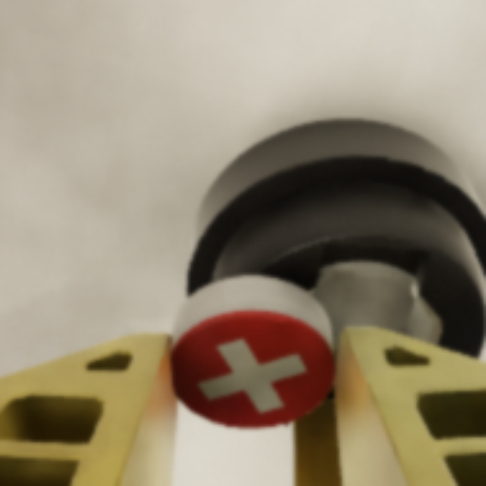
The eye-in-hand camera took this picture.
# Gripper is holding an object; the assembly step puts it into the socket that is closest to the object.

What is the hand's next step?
Shift the object 15.0 mm right and 7.1 mm to the far side. Then slide it straight in.
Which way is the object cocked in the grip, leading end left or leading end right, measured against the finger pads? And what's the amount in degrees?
0 deg
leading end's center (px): x=251, y=335
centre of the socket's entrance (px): x=356, y=337
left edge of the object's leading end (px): x=172, y=342
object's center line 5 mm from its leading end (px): x=251, y=361
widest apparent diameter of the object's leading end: 159 px
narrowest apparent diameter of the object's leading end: 115 px
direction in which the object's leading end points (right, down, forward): [-0.03, -0.54, 0.84]
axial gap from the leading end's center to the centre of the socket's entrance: 5.4 mm
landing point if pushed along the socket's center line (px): x=251, y=310
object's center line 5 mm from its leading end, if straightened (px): x=251, y=360
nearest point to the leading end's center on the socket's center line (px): x=360, y=362
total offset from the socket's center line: 16.6 mm
